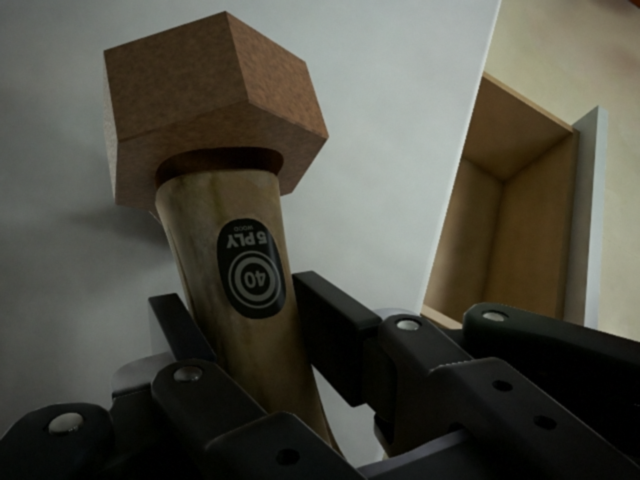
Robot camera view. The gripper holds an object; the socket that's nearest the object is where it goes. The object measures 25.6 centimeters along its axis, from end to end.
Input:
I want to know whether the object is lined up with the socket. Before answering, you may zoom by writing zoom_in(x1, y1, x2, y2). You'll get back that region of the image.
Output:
zoom_in(120, 80, 460, 420)
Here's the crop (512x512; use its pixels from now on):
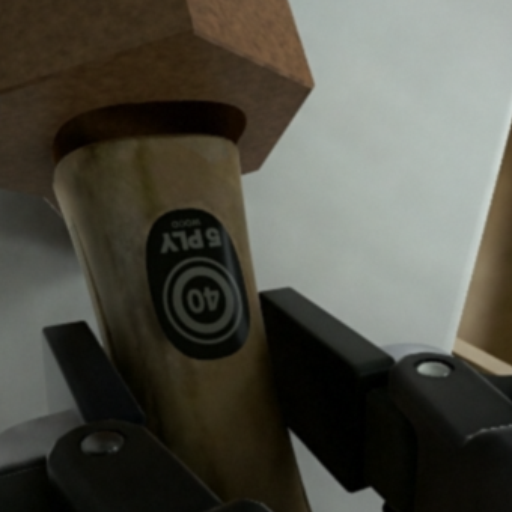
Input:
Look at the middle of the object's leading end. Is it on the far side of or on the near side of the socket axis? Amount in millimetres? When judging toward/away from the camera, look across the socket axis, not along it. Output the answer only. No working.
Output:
far side, 2.5 mm
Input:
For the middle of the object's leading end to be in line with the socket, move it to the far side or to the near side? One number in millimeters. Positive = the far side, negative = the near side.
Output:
-2.5
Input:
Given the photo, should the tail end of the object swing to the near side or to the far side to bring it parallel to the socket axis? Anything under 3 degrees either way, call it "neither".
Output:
neither
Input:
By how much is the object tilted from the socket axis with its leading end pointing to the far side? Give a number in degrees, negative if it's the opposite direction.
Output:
-1
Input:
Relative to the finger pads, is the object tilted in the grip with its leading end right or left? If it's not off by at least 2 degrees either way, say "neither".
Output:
neither
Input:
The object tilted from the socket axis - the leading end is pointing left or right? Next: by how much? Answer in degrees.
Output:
right, 1 degree
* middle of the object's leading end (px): (147, 161)
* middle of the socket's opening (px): (152, 139)
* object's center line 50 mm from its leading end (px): (202, 427)
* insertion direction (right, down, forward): [-0.26, -0.91, 0.32]
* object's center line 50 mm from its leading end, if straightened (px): (206, 425)
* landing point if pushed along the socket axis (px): (144, 147)
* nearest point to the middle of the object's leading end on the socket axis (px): (155, 153)
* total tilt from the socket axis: 2 degrees
